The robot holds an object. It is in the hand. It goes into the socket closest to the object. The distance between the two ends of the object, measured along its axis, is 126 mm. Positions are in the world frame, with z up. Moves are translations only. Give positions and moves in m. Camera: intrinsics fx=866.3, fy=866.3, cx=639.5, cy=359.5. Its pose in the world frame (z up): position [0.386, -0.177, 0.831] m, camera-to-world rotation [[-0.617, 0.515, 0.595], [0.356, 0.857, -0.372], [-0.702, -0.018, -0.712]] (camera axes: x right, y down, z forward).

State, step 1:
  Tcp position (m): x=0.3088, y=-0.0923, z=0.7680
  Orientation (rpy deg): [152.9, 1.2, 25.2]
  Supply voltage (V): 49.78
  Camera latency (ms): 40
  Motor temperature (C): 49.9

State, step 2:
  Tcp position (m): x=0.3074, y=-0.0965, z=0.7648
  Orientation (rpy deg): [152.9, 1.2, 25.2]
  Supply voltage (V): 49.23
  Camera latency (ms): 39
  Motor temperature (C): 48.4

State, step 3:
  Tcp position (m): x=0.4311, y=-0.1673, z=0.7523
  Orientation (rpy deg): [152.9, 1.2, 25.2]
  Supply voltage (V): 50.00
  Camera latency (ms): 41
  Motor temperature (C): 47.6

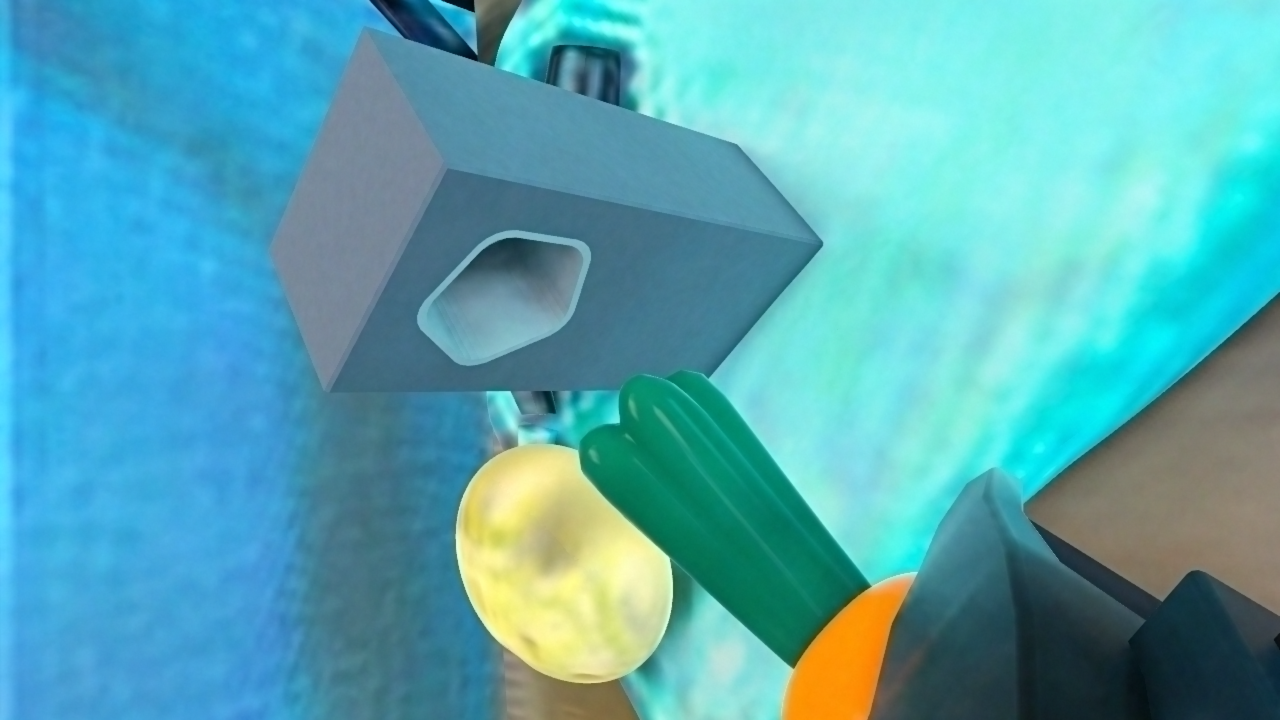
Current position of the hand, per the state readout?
x=0.4311, y=-0.1673, z=0.7523
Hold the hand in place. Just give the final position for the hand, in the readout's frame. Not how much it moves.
x=0.4311, y=-0.1673, z=0.7523
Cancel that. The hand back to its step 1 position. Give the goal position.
x=0.3088, y=-0.0923, z=0.7680
